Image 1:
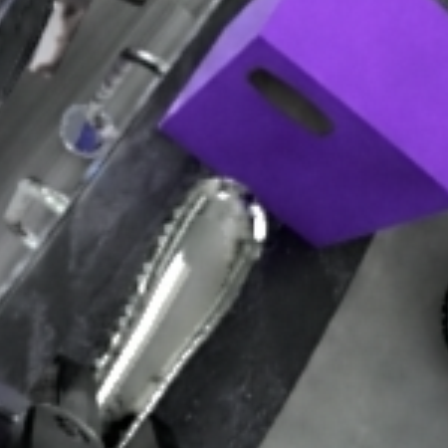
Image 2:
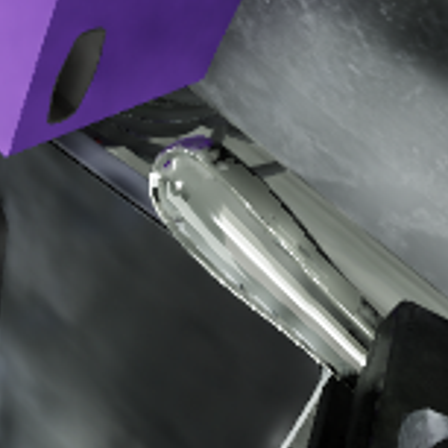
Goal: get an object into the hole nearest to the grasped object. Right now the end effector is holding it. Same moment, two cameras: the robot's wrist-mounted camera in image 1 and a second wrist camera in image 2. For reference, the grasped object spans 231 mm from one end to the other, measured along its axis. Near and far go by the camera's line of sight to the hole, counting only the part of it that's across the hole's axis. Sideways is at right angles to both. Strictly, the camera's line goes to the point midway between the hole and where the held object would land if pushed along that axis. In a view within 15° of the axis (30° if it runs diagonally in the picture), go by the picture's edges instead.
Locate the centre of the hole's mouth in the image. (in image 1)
[290, 102]

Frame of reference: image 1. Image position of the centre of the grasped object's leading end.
[240, 190]

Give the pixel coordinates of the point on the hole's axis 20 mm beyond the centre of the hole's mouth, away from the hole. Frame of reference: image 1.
[250, 170]

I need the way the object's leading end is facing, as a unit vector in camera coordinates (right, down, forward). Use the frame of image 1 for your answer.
[0.52, -0.70, 0.48]

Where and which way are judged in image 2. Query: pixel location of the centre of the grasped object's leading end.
[164, 156]

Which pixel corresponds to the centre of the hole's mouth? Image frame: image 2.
[75, 77]

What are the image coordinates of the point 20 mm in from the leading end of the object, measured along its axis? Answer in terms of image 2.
[237, 229]

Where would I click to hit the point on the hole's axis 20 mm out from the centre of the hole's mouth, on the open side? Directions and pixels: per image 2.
[145, 139]

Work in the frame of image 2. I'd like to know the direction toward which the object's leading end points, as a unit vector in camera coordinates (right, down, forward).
[-0.67, -0.61, 0.43]

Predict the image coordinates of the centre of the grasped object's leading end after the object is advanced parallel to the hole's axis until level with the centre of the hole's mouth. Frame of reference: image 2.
[75, 77]

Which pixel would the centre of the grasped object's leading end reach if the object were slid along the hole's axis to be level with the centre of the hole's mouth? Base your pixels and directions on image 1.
[291, 102]

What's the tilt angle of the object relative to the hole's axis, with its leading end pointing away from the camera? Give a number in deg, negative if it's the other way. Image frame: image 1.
+6

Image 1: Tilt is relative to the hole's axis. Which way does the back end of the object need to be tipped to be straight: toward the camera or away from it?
The back end needs to be tipped away from the camera.
